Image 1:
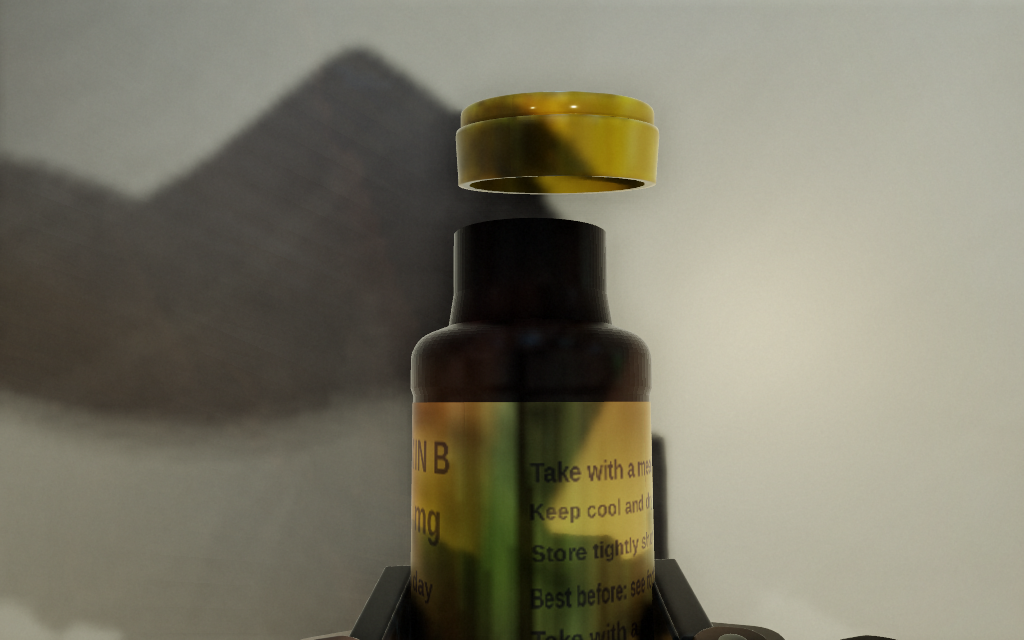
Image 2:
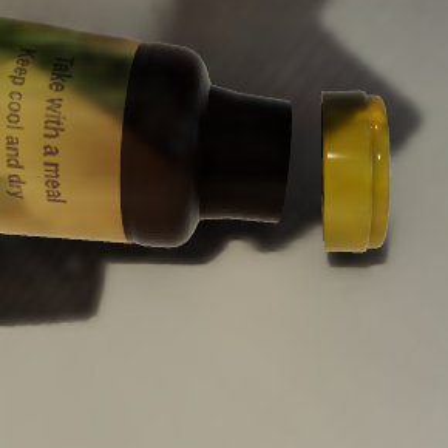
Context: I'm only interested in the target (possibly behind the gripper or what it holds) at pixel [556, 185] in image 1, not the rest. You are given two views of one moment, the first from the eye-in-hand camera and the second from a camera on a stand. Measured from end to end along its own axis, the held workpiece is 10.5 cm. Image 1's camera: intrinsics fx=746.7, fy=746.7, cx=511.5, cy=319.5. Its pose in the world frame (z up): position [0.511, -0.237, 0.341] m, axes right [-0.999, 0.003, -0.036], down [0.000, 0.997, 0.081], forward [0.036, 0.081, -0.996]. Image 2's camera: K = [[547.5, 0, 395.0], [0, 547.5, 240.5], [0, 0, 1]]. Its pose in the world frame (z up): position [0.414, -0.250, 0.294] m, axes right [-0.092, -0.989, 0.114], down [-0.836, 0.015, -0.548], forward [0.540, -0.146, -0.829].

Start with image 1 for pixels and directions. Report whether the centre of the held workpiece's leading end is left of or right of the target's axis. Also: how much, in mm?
Left, 5.5 mm
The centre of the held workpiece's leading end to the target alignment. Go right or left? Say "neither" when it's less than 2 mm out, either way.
Right
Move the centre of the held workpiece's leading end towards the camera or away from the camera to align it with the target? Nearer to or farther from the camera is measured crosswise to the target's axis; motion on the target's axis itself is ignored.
Towards
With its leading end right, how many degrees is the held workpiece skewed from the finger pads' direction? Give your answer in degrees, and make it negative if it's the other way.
2
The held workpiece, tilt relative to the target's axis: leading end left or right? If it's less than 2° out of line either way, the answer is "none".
none
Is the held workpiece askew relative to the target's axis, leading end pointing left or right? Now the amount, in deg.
Left, 1°
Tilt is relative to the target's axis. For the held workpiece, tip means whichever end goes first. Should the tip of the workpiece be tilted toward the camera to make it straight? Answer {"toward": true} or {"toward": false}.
{"toward": true}
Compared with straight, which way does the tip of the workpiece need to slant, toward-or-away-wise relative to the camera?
Toward the camera
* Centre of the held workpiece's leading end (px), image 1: (530, 236)
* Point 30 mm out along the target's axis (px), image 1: (556, 330)
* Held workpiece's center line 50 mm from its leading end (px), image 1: (531, 476)
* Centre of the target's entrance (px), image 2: (322, 172)
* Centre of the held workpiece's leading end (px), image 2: (282, 162)
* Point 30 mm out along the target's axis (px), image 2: (201, 172)
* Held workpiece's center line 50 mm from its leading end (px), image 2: (69, 136)
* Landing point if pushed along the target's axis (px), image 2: (322, 162)
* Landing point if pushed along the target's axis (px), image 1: (529, 187)
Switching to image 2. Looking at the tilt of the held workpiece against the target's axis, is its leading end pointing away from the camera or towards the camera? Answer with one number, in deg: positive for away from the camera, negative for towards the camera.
9
